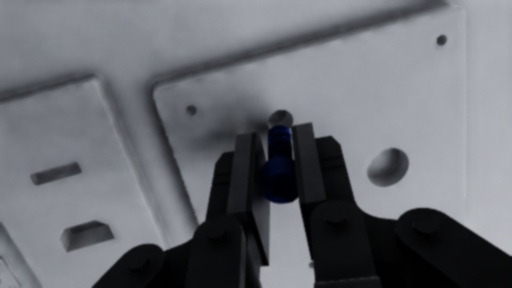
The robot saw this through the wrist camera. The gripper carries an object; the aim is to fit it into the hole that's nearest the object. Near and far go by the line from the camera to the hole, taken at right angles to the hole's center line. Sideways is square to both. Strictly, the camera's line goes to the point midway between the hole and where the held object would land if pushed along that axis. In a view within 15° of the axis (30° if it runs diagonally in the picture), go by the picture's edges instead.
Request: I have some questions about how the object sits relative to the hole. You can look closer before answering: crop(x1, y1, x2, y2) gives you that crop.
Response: crop(220, 80, 340, 200)
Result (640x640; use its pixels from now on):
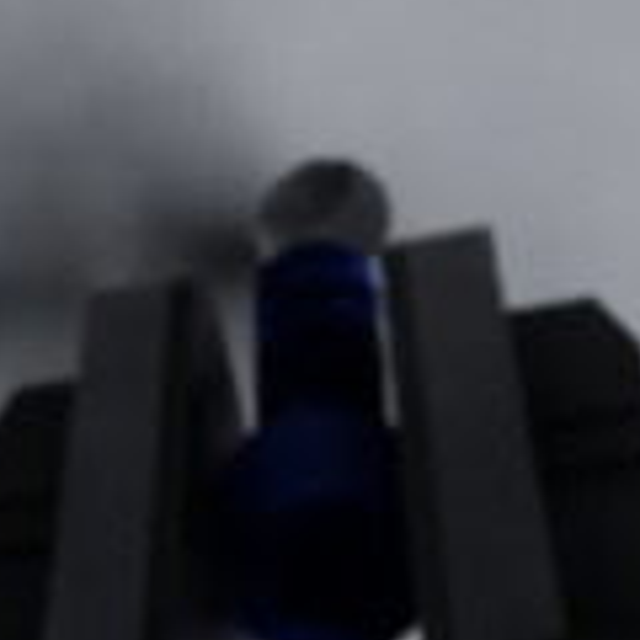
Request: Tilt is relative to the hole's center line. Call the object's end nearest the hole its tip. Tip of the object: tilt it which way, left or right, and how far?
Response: 15° to the left
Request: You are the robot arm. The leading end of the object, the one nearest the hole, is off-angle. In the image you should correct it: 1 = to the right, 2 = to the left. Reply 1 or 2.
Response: 2
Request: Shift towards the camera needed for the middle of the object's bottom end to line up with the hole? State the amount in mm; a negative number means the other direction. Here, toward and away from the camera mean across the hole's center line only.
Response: 1.9
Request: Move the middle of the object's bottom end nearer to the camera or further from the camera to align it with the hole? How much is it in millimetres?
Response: nearer, 1.9 mm
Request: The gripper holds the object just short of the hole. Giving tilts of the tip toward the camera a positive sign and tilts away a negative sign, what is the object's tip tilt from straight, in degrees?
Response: +5°
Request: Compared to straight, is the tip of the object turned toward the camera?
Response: Yes
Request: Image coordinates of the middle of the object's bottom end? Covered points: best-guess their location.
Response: (316, 289)
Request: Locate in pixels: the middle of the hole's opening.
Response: (323, 223)
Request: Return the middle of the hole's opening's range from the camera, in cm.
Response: 15.3 cm
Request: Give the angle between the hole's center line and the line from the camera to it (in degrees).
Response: 26°
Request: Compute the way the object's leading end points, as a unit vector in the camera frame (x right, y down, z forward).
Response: [0.02, -0.60, 0.80]
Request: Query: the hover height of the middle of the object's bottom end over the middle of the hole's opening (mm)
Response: 4.2 mm
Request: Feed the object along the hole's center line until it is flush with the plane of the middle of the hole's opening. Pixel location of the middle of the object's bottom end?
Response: (302, 264)
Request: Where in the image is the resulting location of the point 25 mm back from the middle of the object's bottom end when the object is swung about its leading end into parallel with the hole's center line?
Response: (414, 471)
